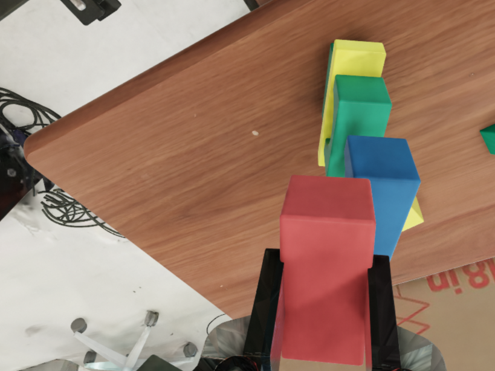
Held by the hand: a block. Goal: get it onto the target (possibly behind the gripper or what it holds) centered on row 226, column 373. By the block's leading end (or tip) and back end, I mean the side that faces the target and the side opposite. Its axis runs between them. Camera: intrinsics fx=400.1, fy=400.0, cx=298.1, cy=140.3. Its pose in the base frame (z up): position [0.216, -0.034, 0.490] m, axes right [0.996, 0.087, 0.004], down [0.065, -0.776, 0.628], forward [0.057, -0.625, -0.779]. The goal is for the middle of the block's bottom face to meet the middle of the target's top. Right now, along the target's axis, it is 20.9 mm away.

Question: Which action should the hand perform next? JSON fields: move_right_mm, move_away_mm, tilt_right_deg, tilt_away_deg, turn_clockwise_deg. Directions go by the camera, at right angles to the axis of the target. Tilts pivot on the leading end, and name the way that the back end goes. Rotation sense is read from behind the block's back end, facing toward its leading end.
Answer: {"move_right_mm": 20.4, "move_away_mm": 19.0, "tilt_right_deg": 3, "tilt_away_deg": 18, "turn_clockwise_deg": 6}
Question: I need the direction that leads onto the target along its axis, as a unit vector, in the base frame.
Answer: [0.00, 0.00, -1.00]
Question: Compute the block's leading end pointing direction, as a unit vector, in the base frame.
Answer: [0.13, -0.28, -0.95]
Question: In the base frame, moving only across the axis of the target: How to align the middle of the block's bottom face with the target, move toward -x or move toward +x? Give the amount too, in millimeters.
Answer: 24.5 mm +x
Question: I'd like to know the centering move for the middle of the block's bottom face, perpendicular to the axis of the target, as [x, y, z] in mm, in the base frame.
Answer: [24.5, -13.3, 0.0]
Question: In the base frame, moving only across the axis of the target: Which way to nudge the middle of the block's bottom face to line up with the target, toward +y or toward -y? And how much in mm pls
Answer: 13.3 mm -y
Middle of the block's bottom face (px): (327, 243)
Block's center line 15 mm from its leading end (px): (325, 268)
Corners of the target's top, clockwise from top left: (354, 177), (422, 181), (389, 266), (333, 263)
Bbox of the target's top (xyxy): [333, 177, 422, 266]
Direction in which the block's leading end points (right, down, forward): [0.11, -0.37, 0.92]
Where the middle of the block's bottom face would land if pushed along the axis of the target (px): (324, 203)
